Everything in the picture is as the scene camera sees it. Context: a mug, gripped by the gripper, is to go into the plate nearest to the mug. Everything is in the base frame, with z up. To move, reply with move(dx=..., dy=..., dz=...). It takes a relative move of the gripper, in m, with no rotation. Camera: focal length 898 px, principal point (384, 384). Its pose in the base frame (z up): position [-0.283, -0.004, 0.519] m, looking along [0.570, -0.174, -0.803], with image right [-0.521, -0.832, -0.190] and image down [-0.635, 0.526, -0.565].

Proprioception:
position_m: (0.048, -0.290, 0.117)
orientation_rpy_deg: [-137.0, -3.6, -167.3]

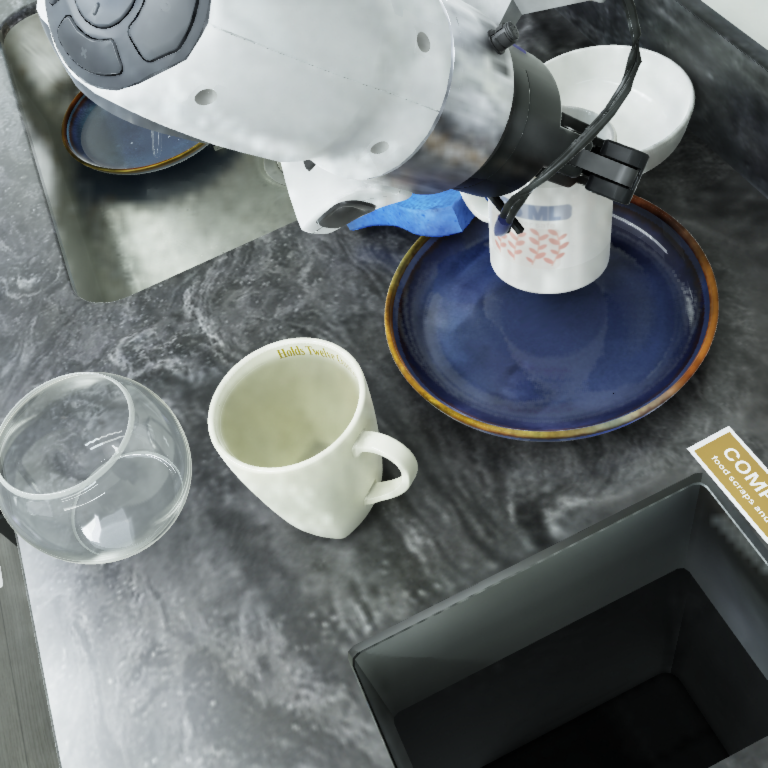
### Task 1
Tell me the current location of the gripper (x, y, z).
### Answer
(0.048, -0.290, 0.117)
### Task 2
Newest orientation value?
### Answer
[-137.0, -3.6, -167.3]
